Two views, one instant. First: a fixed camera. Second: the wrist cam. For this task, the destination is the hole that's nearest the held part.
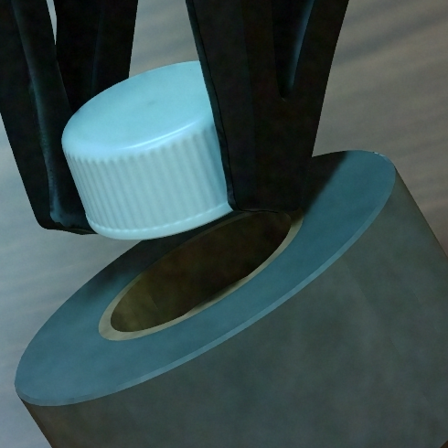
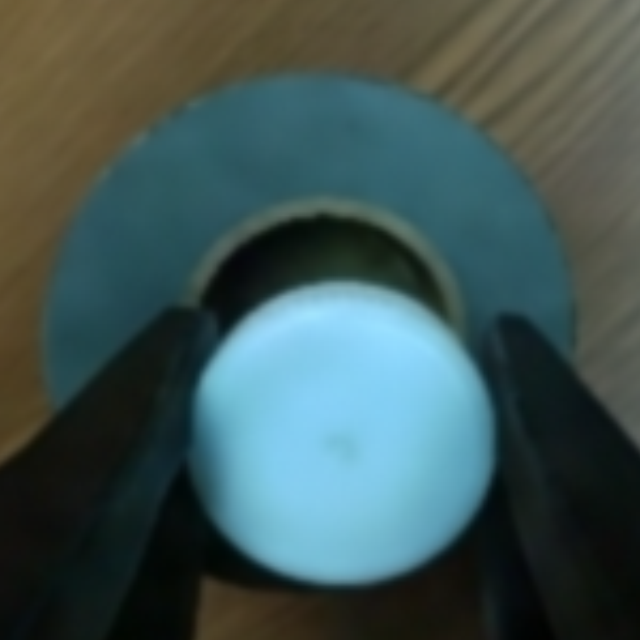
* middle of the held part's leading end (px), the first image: (183, 189)
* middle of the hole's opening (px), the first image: (200, 270)
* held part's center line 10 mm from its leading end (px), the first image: (162, 132)
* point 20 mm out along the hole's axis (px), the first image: (133, 161)
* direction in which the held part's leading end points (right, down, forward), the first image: [0.31, 0.86, 0.40]
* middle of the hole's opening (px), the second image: (325, 344)
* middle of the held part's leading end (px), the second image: (341, 417)
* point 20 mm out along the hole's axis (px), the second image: (368, 374)
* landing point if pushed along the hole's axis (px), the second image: (320, 397)
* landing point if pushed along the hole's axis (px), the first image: (218, 247)
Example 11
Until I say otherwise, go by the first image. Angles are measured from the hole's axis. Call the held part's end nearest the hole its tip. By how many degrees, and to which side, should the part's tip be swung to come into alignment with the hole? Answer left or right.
10 degrees, right
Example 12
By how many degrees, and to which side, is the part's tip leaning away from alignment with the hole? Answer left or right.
10 degrees, left
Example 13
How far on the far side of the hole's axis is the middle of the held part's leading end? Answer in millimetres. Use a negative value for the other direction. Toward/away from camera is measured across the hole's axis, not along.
5.2
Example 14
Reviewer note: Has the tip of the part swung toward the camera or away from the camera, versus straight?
The tip has swung 9° away from the camera.
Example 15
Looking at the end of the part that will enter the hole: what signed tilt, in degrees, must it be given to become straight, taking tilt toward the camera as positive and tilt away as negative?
9°
